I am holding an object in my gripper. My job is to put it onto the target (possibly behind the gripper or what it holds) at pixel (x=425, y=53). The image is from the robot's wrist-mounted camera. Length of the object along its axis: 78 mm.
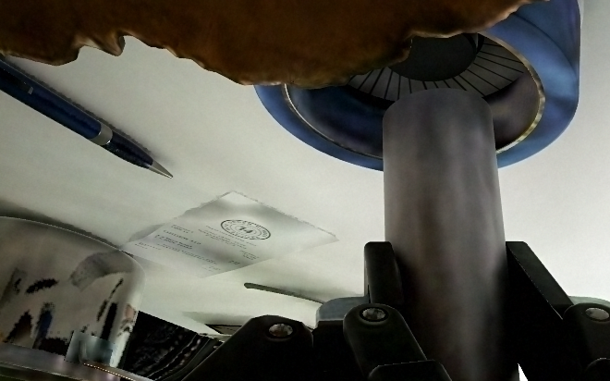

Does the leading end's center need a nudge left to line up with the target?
yes
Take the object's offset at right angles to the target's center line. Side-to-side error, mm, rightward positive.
5.6 mm
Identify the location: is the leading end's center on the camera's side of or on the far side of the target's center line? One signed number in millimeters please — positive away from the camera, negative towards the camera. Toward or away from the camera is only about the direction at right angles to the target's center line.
4.1
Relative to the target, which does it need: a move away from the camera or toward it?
toward
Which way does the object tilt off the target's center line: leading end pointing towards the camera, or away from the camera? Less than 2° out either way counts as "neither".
neither
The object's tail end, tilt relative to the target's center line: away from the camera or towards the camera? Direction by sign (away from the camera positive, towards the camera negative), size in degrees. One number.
-1
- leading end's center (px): (436, 120)
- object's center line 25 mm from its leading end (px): (441, 197)
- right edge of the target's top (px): (476, 58)
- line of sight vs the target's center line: 52°
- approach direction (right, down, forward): [0.16, -0.92, 0.37]
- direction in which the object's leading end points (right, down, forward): [0.01, -0.91, 0.41]
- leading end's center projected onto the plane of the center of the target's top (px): (443, 63)
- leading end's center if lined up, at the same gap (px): (418, 110)
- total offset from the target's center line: 6.9 mm
